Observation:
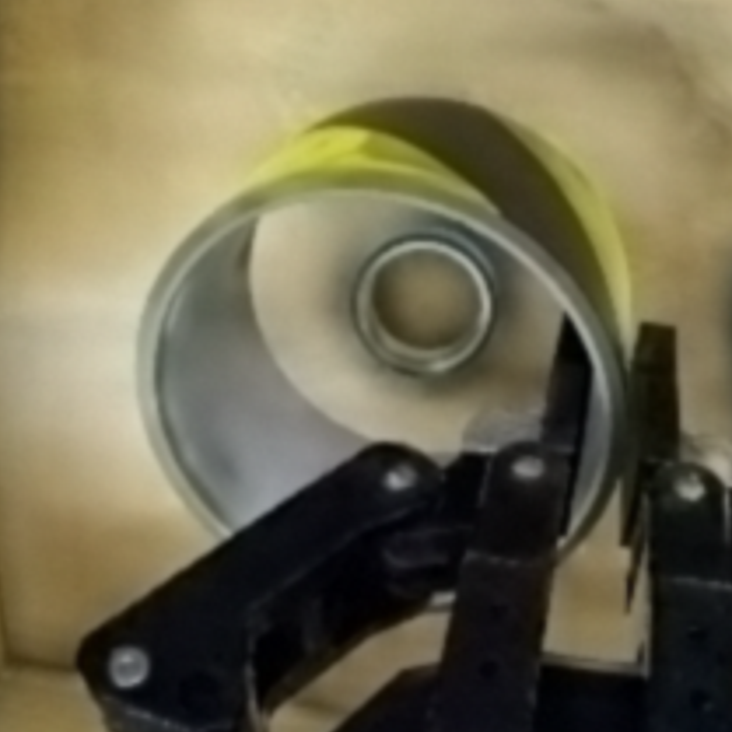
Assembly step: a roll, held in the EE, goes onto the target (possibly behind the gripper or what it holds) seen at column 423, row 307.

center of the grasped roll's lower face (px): (424, 295)
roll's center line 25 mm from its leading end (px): (401, 348)
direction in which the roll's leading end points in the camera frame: [0.07, -0.46, 0.89]
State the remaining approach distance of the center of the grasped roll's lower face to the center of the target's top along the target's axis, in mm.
Can't tell exactly from nearly end-on: probably 9 to 34 mm. A look from the side would settle it.
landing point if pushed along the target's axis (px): (432, 277)
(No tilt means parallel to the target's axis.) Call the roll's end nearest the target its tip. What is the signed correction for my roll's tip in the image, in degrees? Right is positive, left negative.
-6°
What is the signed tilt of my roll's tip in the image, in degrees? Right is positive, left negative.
6°
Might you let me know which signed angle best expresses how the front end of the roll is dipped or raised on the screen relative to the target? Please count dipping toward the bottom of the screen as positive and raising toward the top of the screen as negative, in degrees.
-11°
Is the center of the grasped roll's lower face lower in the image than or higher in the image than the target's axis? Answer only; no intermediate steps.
higher
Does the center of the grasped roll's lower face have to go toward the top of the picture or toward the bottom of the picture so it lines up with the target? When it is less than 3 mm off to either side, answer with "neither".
down
